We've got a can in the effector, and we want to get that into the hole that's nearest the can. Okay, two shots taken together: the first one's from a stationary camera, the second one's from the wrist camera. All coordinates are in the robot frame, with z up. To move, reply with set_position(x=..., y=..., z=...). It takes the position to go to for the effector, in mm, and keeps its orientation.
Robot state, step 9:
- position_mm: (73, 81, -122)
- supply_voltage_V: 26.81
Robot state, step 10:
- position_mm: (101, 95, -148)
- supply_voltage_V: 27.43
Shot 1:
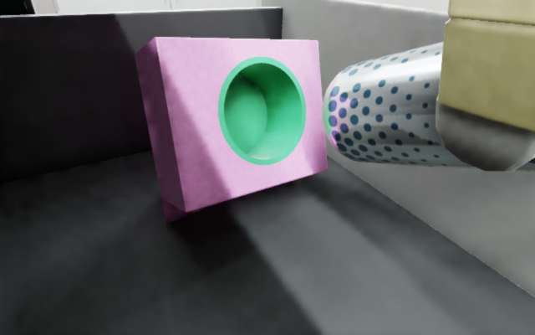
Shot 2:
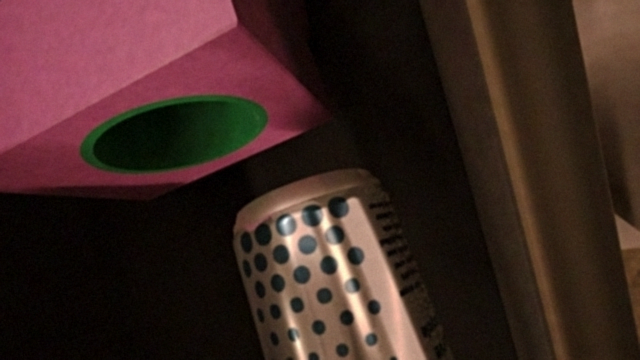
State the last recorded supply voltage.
27.43 V
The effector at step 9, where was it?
(73, 81, -122)
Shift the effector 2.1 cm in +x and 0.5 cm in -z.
set_position(x=122, y=95, z=-153)
